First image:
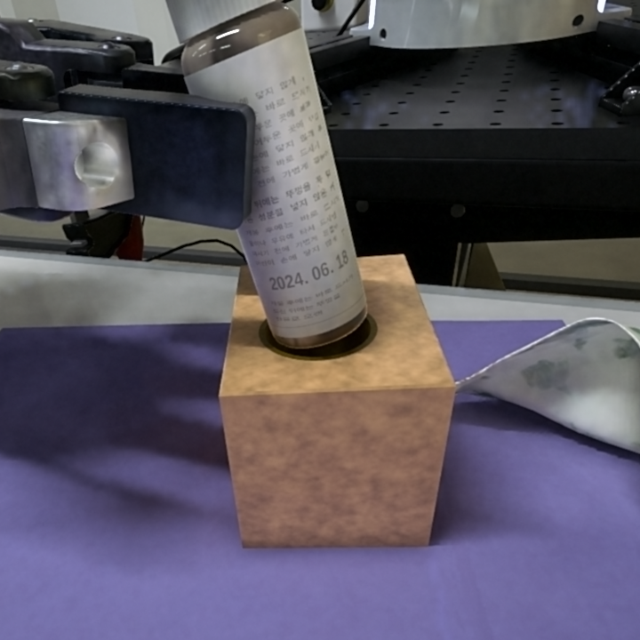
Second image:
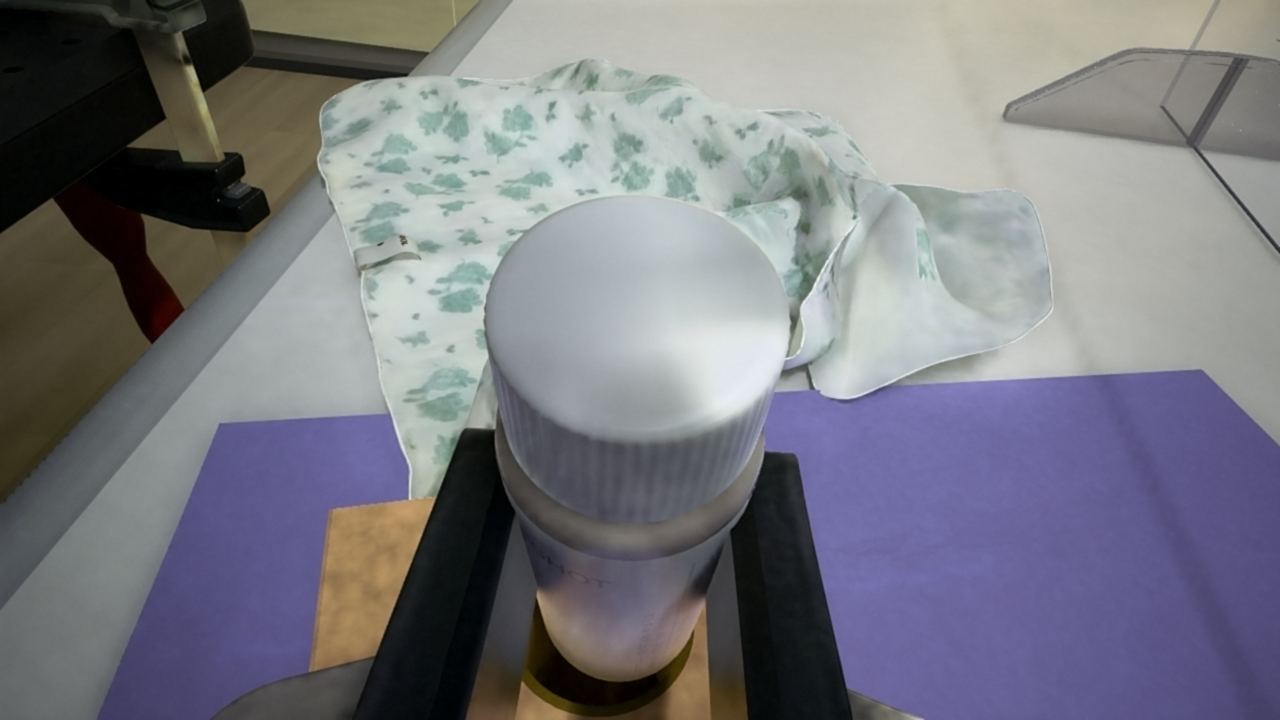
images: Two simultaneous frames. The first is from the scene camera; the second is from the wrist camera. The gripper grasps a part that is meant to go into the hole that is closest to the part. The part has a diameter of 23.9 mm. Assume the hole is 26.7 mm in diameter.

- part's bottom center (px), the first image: (320, 325)
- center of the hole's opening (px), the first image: (317, 328)
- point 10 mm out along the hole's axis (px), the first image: (316, 292)
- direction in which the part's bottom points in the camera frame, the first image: [0.33, 0.78, 0.53]
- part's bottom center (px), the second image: (619, 602)
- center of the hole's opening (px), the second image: (600, 618)
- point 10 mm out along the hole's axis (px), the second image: (601, 585)
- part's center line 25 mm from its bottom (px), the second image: (623, 551)
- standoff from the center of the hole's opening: 2.5 mm
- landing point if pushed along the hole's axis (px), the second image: (619, 610)
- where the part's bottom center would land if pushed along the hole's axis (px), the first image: (320, 334)

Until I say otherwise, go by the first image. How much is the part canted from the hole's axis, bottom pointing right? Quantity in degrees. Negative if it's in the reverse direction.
14

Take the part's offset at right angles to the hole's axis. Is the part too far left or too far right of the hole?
right

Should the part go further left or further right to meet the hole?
left

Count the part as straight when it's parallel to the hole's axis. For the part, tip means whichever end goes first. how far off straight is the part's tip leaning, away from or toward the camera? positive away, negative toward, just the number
-4°

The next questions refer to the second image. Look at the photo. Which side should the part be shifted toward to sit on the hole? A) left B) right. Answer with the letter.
A

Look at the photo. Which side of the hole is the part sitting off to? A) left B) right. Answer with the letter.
B
